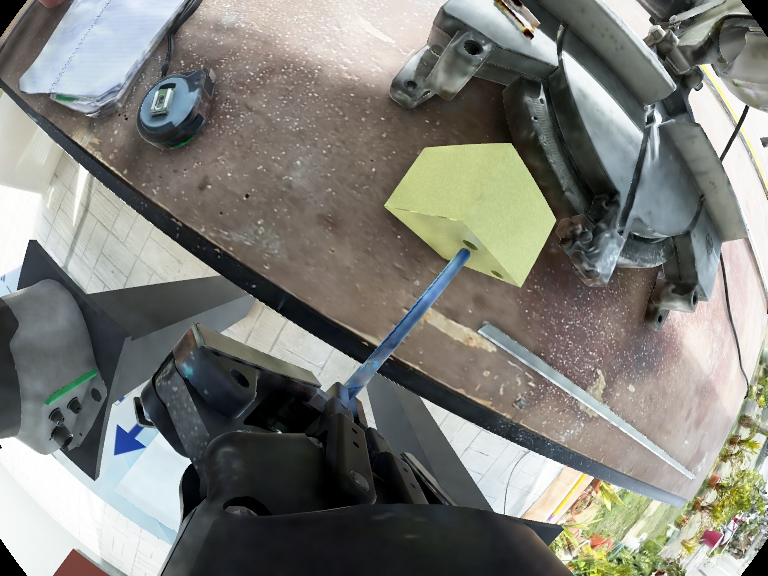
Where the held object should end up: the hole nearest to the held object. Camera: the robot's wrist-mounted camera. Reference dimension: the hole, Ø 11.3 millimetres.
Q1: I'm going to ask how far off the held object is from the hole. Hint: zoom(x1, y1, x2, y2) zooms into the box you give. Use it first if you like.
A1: zoom(420, 230, 520, 330)
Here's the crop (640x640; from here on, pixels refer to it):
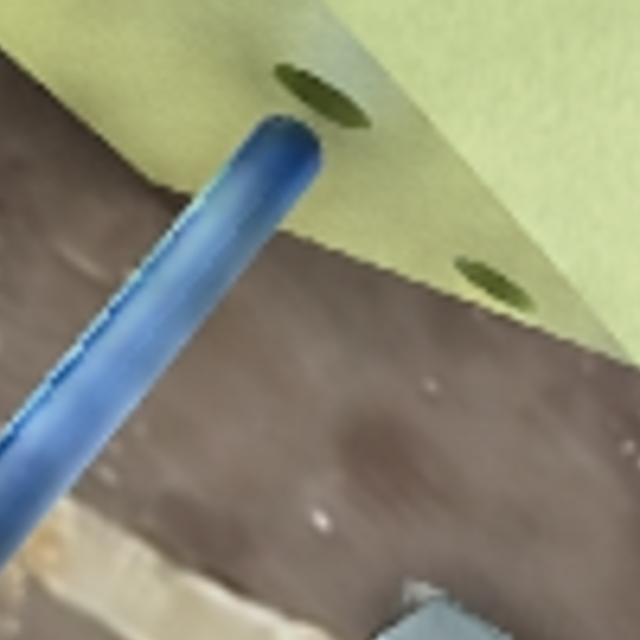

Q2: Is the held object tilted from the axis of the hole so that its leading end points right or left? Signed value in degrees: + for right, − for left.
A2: +6

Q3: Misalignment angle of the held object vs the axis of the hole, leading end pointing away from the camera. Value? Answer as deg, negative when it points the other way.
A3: +20
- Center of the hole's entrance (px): [321, 97]
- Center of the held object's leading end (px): [297, 137]
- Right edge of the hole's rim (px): [370, 128]
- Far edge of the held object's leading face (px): [285, 154]
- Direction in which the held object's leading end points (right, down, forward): [0.64, -0.70, 0.32]
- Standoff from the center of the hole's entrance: 3.2 mm
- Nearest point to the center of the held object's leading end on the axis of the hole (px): [305, 124]
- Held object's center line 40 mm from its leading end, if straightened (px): [87, 473]
